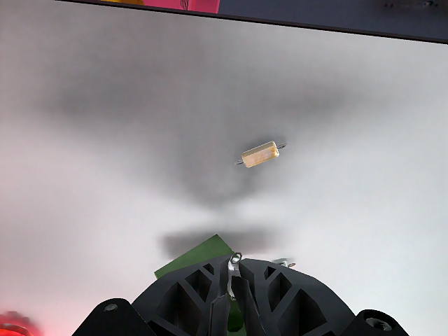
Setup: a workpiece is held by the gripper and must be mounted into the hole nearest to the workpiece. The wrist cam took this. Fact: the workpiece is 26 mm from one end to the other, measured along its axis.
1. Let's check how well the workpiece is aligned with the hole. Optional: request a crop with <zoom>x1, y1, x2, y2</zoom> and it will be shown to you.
<zoom>180, 206, 310, 336</zoom>
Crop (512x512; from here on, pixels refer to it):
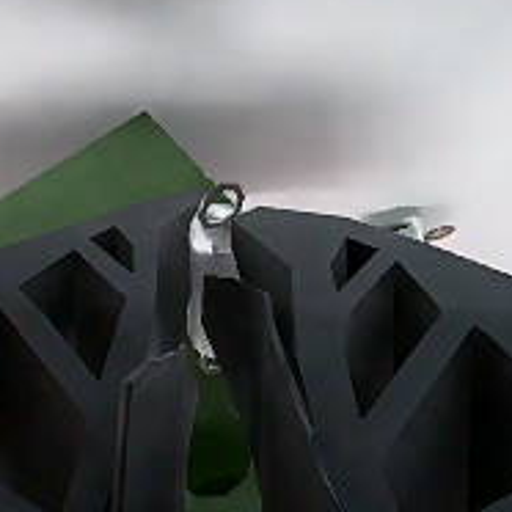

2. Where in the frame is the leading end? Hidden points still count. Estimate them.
[221, 371]

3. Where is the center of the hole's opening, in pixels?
[209, 450]

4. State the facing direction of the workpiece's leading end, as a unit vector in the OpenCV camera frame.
[0.02, 0.93, 0.36]

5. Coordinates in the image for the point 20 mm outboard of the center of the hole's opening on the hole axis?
[188, 347]

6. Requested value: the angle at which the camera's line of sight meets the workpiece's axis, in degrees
42°

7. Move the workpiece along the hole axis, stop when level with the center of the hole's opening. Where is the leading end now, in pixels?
[223, 382]

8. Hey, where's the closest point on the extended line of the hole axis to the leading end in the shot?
[207, 439]

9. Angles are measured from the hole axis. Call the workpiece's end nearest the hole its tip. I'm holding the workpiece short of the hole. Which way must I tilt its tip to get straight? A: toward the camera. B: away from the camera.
B

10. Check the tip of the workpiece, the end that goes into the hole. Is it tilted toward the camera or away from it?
Toward the camera

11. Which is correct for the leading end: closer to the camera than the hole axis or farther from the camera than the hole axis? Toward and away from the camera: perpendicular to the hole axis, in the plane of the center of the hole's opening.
farther

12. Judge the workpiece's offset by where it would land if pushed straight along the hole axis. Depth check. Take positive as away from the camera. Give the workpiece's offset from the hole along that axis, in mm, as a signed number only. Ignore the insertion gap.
+7

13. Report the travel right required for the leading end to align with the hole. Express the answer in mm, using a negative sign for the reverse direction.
-3

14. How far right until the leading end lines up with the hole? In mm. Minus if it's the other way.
-3

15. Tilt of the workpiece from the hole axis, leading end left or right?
left

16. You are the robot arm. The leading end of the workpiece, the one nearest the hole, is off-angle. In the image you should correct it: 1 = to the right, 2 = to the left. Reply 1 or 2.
1
